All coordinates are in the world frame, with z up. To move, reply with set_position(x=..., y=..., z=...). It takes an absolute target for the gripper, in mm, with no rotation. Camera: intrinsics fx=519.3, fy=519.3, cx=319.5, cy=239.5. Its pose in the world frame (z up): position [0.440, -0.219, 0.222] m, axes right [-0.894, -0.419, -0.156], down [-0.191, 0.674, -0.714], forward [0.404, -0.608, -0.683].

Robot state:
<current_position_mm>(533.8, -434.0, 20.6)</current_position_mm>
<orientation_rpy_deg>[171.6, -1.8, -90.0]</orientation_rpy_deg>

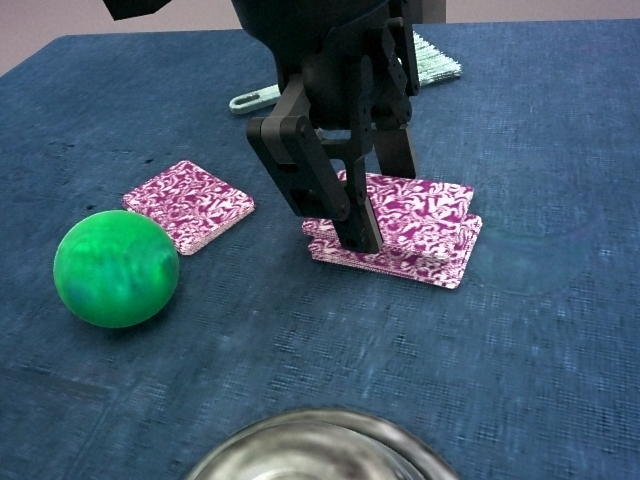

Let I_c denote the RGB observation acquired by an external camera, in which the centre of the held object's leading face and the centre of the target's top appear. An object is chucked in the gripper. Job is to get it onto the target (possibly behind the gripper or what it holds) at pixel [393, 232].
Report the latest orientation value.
[171.6, -1.8, -90.0]
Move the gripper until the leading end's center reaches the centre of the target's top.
set_position(x=529.7, y=-429.8, z=9.4)
